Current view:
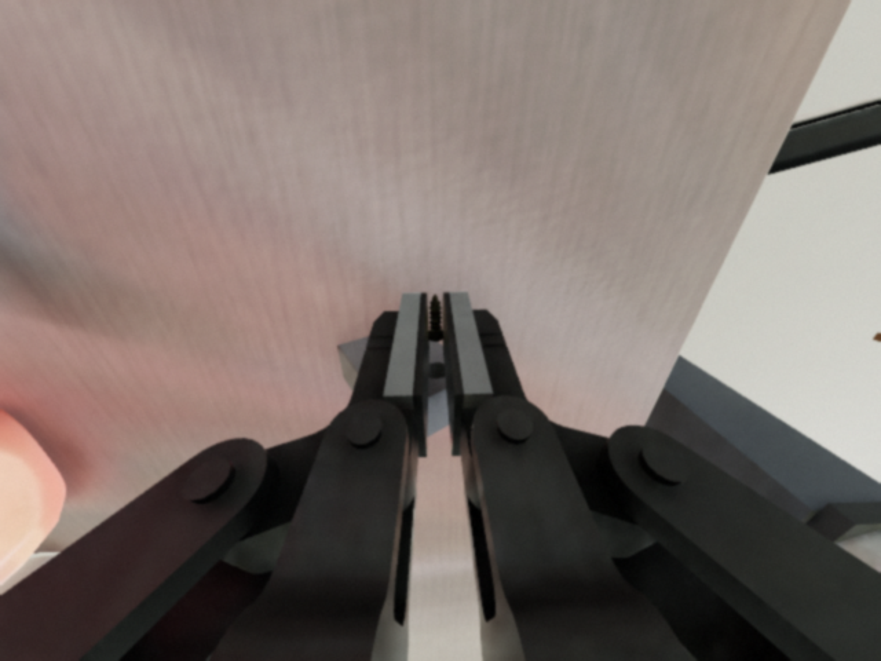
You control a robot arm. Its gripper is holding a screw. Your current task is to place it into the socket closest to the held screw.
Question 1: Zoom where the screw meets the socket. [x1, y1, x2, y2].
[330, 270, 510, 450]
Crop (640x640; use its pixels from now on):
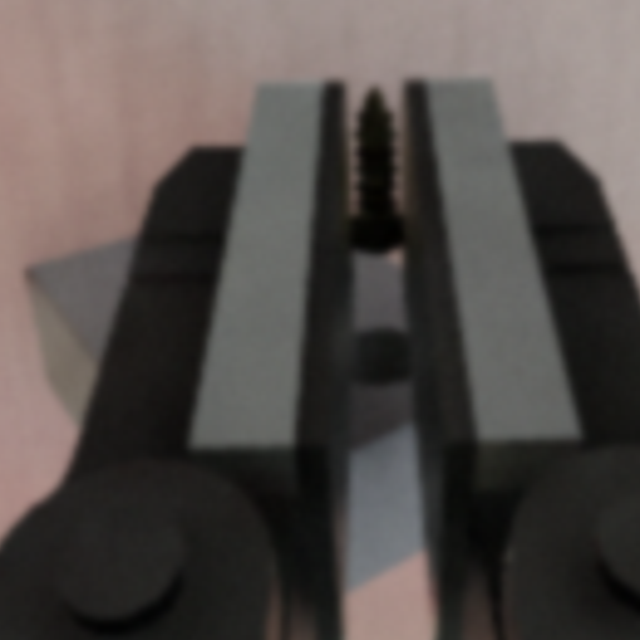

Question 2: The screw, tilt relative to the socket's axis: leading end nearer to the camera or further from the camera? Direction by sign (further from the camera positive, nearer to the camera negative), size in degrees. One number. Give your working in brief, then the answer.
If it were straight, the screw would be seen about 62° from end-on
It's seen about 58° from end-on
Its back end leans 62 - 58 = 4° nearer to the camera, so its leading end points further from the camera
=> 4

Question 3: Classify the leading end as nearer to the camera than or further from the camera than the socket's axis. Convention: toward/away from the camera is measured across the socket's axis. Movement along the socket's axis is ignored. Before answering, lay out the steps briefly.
Leading end at [377, 241], socket at [380, 355]
Gap along the axis ≈ 15.9 mm
Pushed straight in, it lands at [378, 388]
Its miss has a component of 33.0 px nearer to the camera
Scale that way ≈ 6.11 px/mm
Offset = 33.0 / 6.11 = 5.4 mm
=> nearer

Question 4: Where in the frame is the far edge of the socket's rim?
[380, 328]

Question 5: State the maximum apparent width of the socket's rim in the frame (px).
99

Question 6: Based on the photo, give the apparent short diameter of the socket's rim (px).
57

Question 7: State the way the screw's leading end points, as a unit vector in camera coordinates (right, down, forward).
[0.01, 0.86, 0.51]
